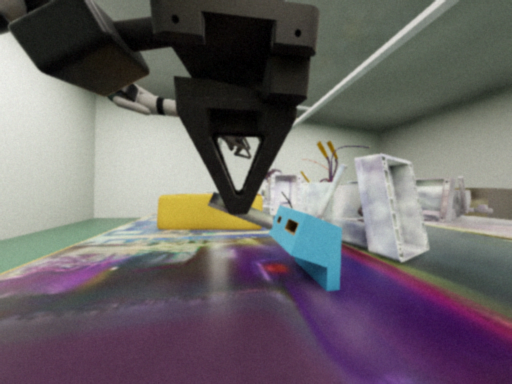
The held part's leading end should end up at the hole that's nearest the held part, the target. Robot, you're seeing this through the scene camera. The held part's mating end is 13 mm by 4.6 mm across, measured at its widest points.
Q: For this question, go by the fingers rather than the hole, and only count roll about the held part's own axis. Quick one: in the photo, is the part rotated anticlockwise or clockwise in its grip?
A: It's rotated clockwise in its grip.
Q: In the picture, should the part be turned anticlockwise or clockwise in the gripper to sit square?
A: anticlockwise
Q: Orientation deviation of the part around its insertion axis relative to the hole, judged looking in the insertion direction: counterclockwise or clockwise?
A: clockwise
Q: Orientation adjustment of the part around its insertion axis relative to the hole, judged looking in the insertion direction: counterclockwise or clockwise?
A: counterclockwise
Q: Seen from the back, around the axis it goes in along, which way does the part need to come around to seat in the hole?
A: Counterclockwise
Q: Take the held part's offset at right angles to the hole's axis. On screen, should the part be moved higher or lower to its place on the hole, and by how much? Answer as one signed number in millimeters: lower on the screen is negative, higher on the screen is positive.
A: +2.9 mm
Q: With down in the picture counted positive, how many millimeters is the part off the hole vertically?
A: 2.9 mm
